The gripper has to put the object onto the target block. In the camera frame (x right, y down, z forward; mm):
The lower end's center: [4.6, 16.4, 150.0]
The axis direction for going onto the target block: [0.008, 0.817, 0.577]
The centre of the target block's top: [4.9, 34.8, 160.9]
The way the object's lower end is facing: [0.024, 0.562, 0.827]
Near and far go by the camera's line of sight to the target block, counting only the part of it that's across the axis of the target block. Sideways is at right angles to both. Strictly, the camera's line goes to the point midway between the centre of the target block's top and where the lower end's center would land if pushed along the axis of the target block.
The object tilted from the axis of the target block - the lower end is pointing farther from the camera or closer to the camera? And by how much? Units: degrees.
farther, 21 degrees
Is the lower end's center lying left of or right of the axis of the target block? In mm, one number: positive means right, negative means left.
-0.2
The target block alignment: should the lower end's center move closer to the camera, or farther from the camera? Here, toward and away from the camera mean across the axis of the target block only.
closer
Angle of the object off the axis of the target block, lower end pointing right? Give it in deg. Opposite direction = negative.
0
